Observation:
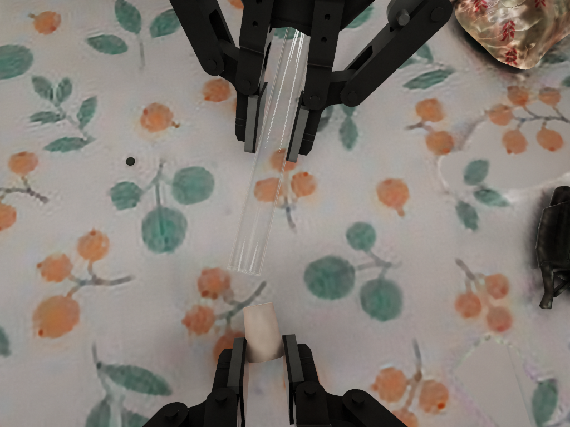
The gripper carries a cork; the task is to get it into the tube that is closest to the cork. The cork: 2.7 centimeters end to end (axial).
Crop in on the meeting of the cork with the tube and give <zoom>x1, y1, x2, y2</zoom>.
<zoom>210, 240, 360, 390</zoom>
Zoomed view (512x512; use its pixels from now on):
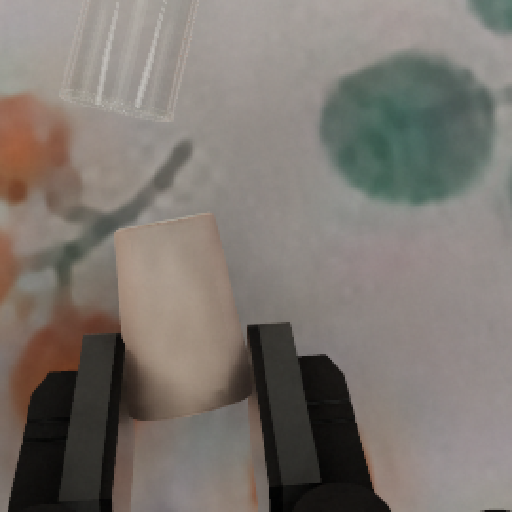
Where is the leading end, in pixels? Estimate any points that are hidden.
[164, 221]
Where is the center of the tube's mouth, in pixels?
[115, 109]
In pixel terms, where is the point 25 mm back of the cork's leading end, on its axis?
[190, 390]
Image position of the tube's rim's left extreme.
[65, 98]
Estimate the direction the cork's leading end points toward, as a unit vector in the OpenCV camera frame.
[-0.18, -0.96, 0.23]
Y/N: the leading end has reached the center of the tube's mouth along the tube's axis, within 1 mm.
No
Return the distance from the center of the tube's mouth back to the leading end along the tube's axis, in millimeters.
15.7 mm
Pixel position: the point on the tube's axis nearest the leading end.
[93, 204]
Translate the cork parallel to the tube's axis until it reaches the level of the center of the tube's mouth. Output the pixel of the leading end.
[185, 121]
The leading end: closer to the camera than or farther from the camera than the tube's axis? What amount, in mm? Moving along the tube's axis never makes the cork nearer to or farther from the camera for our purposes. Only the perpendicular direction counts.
Can't tell exactly from this view: somewhere between 28.0 mm closer and 6.0 mm closer. A closer look or another angle would help.
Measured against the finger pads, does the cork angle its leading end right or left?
Left
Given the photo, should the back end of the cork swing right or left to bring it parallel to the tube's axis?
Left
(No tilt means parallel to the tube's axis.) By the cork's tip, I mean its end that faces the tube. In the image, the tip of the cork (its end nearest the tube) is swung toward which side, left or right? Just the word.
left
